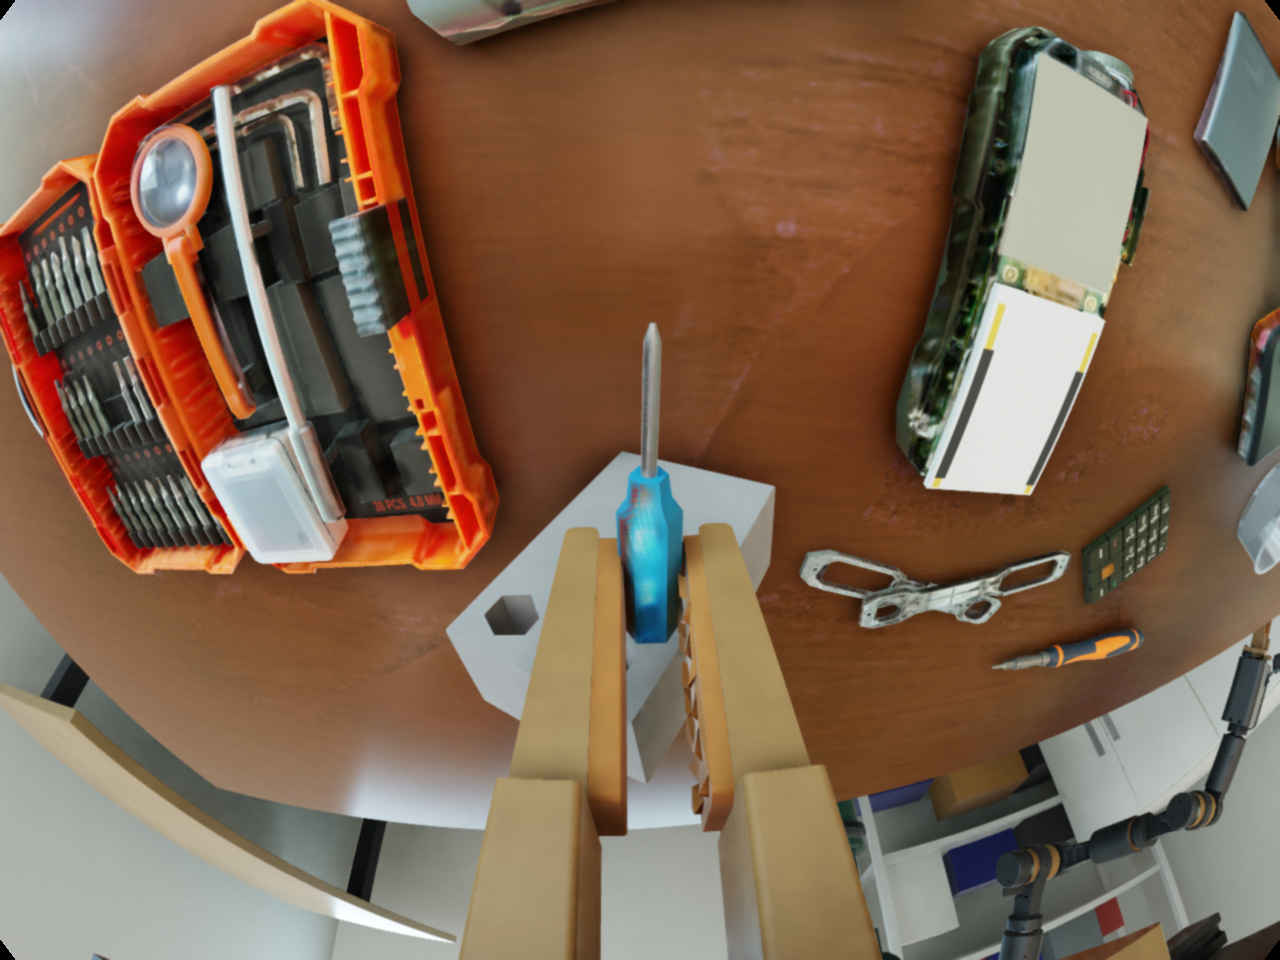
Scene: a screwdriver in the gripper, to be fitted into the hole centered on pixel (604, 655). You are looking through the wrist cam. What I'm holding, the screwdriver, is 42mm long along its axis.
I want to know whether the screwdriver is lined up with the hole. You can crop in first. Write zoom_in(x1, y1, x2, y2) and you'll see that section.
zoom_in(480, 410, 880, 810)
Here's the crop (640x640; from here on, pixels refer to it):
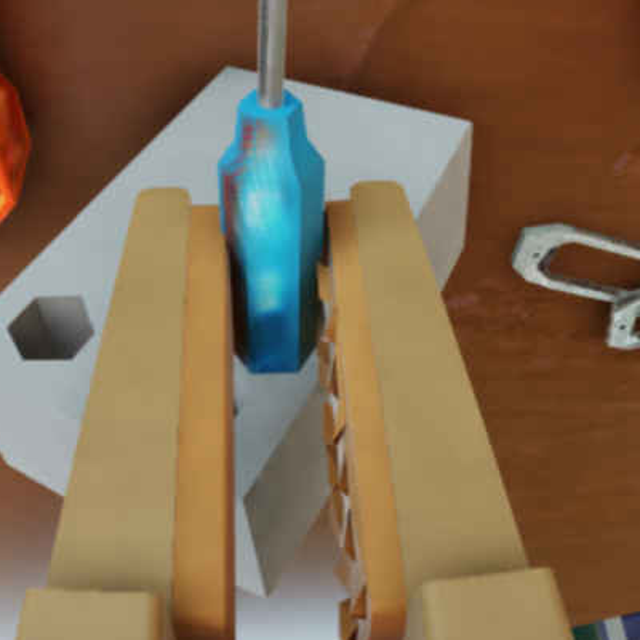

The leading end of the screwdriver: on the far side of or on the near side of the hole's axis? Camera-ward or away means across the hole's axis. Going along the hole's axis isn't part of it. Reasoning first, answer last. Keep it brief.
Leading end at (273, 350), hole at (198, 392)
Gap along the axis ≈ 18.4 mm
Pushed straight in, it lands at (288, 460)
Its miss has a component of 84.6 px to the near side
Scale that way ≈ 7.65 px/mm
Offset = 84.6 / 7.65 = 11.1 mm
Answer: Near side

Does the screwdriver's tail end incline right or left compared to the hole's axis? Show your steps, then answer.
Leading end at (273, 350)
30 mm back along its center line: (269, 35)
If it were straight, that would be at (233, 52)
The difference has a component of 40.4 px right
At about 15.31 px/mm, that's 40.4 / 15.31 = 2.6 mm
Its tail end leans asin(2.6 / 30) = 5° that way, so its leading end points left
Answer: Right

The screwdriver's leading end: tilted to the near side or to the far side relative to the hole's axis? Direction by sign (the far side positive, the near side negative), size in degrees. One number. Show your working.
If it were straight, the screwdriver would be seen about 39° from end-on
It's seen about 43° from end-on
Its tail end leans 43 - 39 = 4° to the far side, so its leading end points to the near side
Answer: -4

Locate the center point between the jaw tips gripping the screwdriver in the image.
(271, 251)

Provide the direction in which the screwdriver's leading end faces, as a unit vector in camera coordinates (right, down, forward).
[0.02, 0.85, 0.52]

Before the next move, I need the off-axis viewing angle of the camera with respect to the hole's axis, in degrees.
37°

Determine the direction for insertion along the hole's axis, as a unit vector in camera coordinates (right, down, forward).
[0.10, 0.81, 0.58]

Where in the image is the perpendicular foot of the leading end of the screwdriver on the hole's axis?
(170, 278)
